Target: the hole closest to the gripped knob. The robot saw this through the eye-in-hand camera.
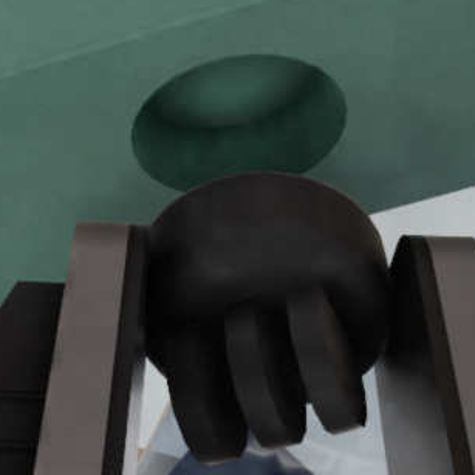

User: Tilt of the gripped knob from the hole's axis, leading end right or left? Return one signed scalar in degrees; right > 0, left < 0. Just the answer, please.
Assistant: 6
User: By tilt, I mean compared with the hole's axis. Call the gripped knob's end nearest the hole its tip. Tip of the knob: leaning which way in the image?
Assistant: Right
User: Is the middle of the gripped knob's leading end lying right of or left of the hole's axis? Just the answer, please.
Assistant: Left
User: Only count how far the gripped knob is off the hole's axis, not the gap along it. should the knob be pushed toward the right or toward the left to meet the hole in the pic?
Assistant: toward the right
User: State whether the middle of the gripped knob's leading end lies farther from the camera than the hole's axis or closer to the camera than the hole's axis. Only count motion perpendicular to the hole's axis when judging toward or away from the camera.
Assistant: Closer
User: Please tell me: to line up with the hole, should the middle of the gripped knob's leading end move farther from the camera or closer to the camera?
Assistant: Farther
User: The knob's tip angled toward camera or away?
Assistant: away
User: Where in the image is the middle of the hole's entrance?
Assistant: [240, 131]
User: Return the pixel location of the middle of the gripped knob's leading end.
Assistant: [261, 262]
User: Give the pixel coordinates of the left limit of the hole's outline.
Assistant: [132, 152]
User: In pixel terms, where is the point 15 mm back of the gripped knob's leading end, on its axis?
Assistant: [267, 378]
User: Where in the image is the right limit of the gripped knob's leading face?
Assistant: [384, 247]
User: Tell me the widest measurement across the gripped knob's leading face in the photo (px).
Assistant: 244
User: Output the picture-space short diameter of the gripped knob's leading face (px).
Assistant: 176
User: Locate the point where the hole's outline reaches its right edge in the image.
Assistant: [347, 109]
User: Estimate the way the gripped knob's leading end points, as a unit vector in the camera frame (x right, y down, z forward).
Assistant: [0.00, -0.52, 0.86]
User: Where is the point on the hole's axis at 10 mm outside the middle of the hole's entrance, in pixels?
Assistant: [253, 195]
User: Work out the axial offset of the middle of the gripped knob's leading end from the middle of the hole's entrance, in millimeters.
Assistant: 20
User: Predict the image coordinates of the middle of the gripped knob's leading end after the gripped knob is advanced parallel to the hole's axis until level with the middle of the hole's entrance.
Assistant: [233, 124]
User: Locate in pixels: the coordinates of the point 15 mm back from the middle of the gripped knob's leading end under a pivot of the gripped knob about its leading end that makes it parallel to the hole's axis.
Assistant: [288, 396]
